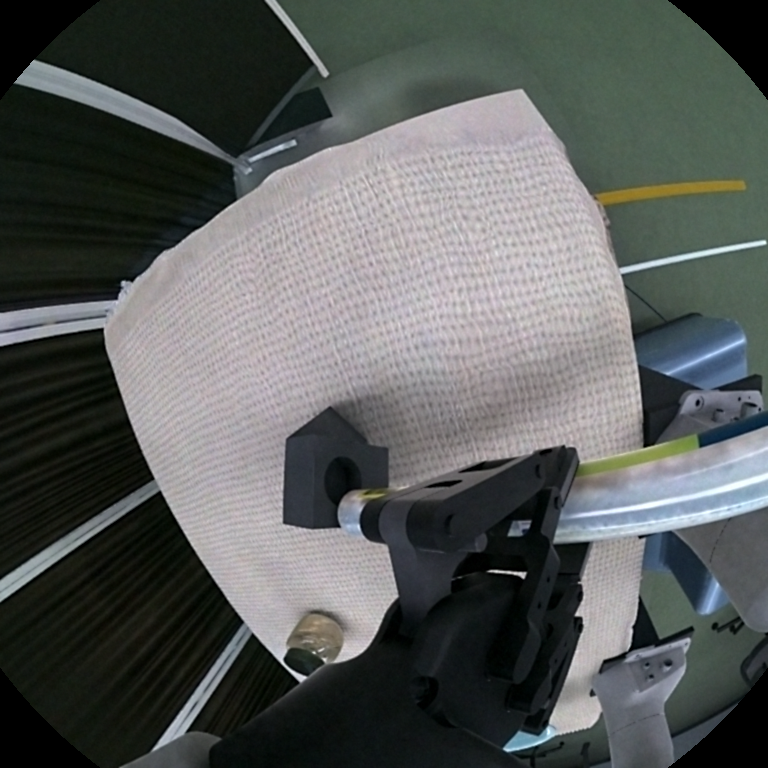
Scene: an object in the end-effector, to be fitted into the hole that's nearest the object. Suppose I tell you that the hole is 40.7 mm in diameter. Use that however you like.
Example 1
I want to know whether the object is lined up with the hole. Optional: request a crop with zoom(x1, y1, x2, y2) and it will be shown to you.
zoom(260, 390, 440, 570)
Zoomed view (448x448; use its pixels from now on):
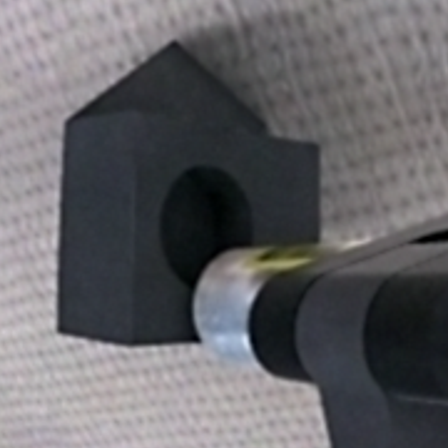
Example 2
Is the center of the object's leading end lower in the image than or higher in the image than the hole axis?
Lower
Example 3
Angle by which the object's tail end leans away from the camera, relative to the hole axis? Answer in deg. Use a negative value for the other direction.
-8
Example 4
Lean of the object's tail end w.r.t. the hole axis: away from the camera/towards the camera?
Towards
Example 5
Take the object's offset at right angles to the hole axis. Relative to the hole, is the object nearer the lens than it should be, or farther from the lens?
Farther
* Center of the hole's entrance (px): [208, 228]
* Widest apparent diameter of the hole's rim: 127 px
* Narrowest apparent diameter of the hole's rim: 93 px
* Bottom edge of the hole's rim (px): [207, 292]
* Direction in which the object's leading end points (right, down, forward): [-0.67, 0.27, 0.69]
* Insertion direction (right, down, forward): [-0.77, 0.21, 0.60]
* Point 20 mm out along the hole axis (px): [255, 227]
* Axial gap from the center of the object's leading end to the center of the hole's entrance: 0.47 cm
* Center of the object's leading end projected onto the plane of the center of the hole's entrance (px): [229, 306]
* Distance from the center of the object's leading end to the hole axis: 2.69 cm
